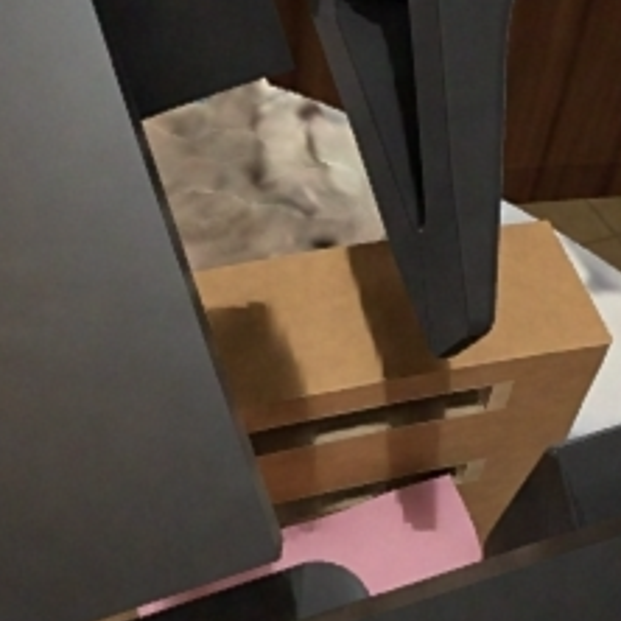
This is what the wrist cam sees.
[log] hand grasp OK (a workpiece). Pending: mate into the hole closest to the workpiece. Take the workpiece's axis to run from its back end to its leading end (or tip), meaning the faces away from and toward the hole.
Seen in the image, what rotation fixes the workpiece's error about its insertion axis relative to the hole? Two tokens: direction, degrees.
clockwise 14

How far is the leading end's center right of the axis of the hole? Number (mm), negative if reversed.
-1.7

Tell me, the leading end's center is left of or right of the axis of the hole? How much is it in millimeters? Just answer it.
1.7 mm left

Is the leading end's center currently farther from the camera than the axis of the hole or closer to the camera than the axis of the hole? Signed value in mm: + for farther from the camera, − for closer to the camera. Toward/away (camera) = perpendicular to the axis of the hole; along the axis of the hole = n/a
1.7

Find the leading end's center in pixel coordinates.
[288, 528]

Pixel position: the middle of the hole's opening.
[291, 510]

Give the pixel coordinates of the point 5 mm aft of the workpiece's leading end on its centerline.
[294, 550]

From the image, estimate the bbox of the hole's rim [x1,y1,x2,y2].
[107, 462, 468, 561]

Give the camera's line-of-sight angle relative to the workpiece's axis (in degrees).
64

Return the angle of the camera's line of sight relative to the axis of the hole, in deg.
63

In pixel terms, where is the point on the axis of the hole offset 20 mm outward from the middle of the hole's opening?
[317, 598]

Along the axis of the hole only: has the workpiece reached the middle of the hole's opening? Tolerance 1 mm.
no

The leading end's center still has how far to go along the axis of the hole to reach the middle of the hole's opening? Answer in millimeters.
3.0 mm

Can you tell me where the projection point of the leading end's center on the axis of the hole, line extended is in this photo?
[295, 522]

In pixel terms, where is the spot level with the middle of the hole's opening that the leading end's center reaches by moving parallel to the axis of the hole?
[285, 516]

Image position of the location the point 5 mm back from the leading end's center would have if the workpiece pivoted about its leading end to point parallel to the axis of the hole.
[294, 550]
